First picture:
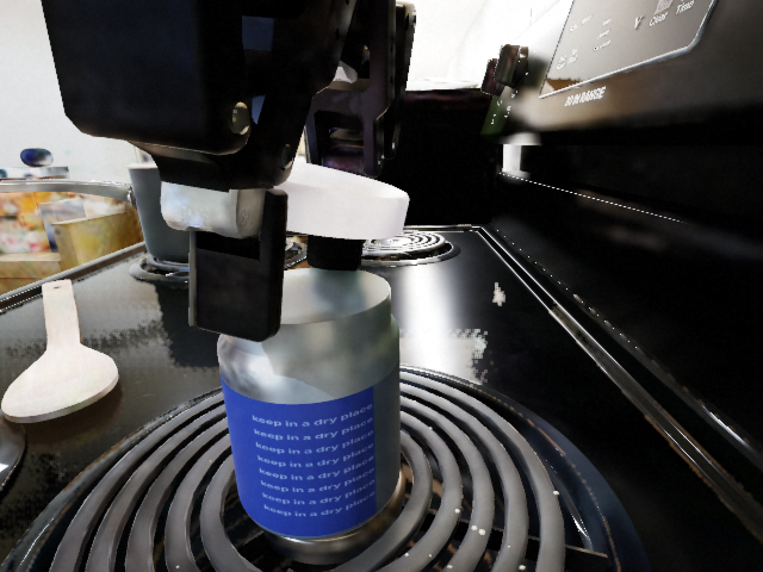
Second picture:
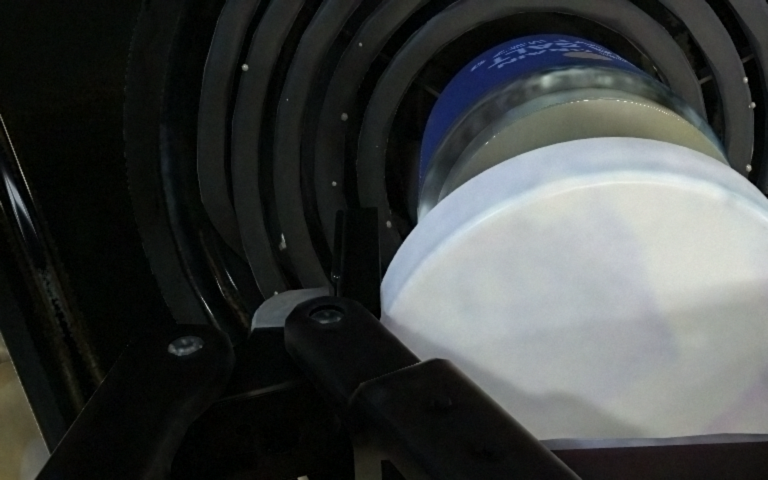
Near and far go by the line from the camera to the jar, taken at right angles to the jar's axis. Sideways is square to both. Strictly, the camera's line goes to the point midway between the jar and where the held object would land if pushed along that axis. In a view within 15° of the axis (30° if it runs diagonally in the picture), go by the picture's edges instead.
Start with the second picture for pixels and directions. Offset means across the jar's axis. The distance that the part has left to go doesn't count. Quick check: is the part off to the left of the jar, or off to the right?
It's off to the left.
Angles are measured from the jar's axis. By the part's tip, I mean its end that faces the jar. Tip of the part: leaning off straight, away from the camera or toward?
Toward
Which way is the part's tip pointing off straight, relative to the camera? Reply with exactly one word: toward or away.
toward
